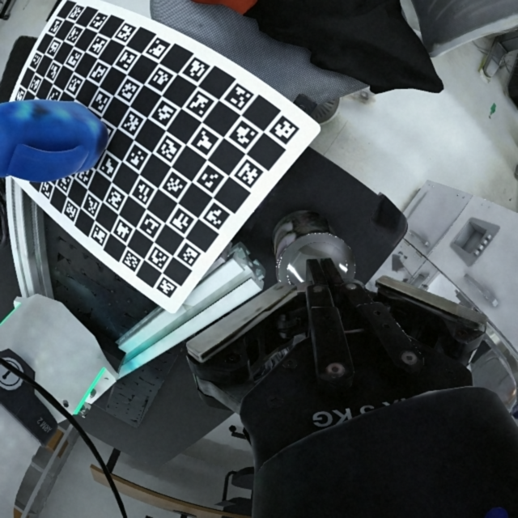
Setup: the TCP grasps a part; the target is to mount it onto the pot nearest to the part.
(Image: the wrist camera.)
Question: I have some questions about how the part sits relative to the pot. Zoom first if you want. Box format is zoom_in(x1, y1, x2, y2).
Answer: zoom_in(250, 200, 390, 340)
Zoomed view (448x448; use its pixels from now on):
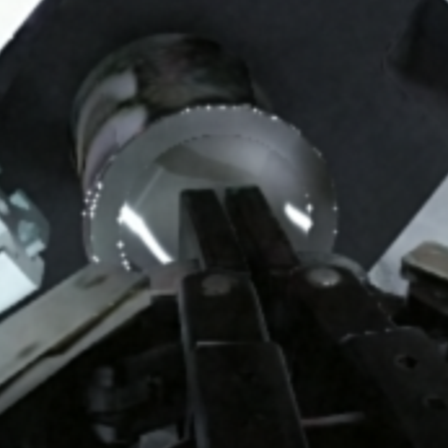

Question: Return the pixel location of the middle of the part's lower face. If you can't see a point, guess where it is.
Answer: x=214, y=225

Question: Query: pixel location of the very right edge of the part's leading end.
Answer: x=334, y=191

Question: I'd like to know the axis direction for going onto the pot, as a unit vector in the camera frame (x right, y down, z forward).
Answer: [0.08, -0.41, 0.91]

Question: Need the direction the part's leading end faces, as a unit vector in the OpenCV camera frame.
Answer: [0.08, -0.34, 0.94]

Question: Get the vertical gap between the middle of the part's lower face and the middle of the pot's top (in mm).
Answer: 13.2

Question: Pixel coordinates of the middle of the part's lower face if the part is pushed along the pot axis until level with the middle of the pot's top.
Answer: x=207, y=200

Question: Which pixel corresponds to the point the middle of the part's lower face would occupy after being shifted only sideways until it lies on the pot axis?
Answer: x=204, y=254

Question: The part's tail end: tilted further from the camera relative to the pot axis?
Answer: no

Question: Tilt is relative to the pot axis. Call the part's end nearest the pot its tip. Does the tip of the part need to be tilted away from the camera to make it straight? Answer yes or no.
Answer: no

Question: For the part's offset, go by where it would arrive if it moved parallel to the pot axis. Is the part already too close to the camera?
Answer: Yes

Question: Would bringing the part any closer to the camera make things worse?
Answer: Yes
